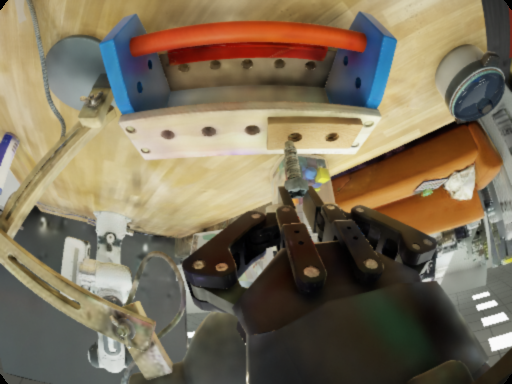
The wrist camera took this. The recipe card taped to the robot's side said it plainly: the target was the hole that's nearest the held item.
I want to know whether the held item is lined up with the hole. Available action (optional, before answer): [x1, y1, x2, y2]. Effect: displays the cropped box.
[240, 120, 340, 220]
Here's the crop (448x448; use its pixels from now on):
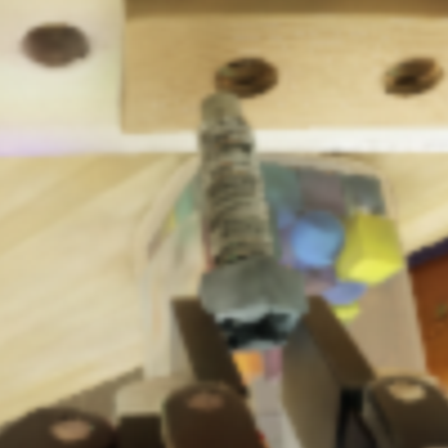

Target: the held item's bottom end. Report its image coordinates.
[220, 103]

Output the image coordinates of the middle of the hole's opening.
[245, 79]

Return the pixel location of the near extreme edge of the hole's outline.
[243, 60]

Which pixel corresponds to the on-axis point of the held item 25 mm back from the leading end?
[235, 206]

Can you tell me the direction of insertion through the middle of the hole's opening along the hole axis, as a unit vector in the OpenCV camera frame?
[-0.05, -0.92, 0.38]

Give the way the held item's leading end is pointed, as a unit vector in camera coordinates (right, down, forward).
[-0.03, -0.89, 0.45]

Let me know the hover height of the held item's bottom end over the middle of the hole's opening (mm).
5.6

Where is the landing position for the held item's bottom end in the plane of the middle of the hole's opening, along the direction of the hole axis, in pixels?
[216, 81]

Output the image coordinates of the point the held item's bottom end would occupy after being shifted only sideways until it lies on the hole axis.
[249, 101]

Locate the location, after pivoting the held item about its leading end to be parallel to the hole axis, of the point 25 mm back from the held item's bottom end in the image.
[235, 212]

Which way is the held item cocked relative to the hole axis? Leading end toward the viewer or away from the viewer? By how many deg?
5° away
